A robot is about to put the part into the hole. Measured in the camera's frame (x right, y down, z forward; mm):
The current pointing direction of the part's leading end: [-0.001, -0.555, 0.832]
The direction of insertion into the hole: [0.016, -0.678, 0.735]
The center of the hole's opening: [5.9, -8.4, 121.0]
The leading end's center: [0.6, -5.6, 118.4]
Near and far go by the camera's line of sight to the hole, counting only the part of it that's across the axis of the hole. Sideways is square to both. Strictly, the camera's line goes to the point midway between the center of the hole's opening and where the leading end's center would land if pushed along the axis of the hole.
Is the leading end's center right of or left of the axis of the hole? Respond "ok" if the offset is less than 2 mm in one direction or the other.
Left
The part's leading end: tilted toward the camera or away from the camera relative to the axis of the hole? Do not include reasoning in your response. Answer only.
Away
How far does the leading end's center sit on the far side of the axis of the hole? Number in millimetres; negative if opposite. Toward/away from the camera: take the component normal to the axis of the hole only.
0.2
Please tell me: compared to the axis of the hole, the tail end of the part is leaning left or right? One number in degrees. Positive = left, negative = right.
-1
